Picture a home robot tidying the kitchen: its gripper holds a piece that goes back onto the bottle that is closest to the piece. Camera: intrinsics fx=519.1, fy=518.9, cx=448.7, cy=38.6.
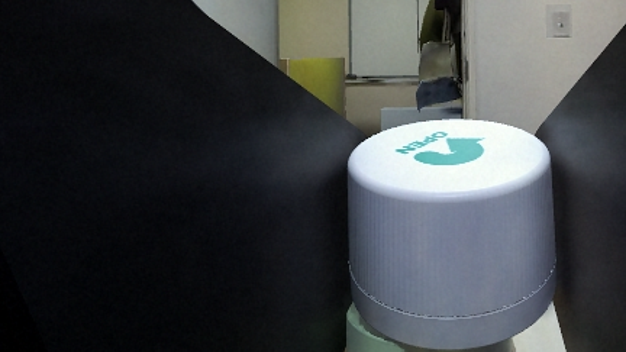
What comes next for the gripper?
Swing the piece's upper end 11° away from the camera, pivoting on its lower end. Shift the piece 4 mm left. Then slide it straight on.
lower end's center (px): (453, 275)
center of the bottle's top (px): (428, 298)
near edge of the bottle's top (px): (427, 344)
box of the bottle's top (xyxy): [344, 264, 511, 344]
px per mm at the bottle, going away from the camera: 3.0
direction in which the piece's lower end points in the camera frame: [0.03, 0.99, 0.16]
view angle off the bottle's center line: 65°
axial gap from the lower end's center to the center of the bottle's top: 3 mm
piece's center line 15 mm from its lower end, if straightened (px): (451, 177)
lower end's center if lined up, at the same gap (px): (428, 276)
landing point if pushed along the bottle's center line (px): (453, 297)
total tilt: 11°
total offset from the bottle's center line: 4 mm
